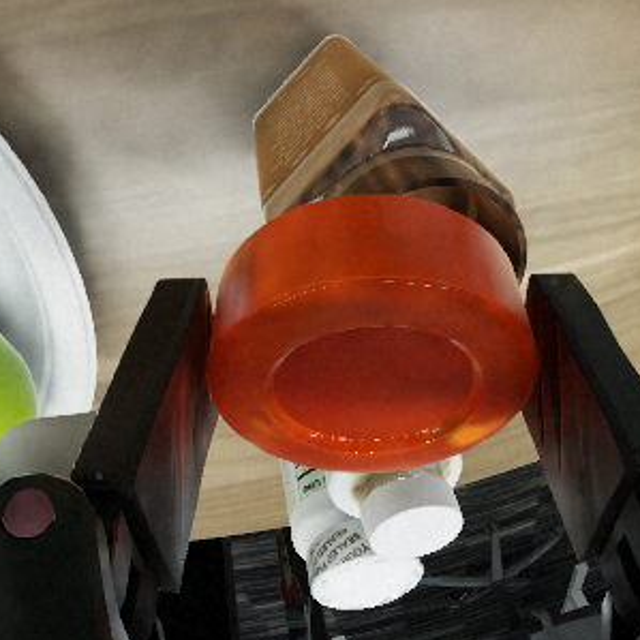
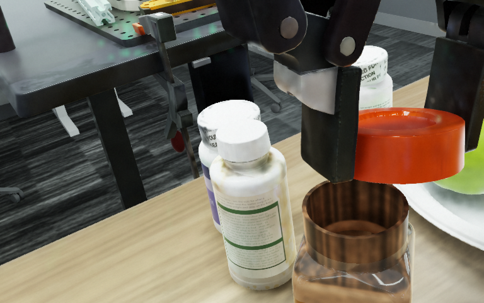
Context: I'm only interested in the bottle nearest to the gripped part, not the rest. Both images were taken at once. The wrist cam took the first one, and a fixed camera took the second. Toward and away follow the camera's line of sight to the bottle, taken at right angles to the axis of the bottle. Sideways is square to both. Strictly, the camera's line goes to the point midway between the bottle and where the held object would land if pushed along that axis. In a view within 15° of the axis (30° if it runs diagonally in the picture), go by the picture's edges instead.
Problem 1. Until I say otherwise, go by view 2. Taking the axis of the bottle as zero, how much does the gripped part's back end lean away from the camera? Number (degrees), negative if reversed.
15
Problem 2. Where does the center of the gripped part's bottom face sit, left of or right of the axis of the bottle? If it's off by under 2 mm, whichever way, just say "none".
right
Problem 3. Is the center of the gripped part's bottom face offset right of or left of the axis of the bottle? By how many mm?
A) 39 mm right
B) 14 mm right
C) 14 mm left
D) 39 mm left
B
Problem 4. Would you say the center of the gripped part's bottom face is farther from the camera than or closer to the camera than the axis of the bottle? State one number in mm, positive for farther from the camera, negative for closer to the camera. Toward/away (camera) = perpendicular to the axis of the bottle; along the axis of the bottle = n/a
6
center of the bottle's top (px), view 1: [432, 276]
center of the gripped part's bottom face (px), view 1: [369, 315]
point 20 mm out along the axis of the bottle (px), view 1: [472, 344]
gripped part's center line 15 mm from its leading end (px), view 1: [375, 398]
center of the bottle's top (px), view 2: [353, 204]
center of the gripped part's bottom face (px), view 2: [393, 162]
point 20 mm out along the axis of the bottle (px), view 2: [352, 157]
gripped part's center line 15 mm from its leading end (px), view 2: [394, 120]
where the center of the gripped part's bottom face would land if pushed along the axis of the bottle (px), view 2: [393, 195]
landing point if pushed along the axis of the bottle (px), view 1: [350, 266]
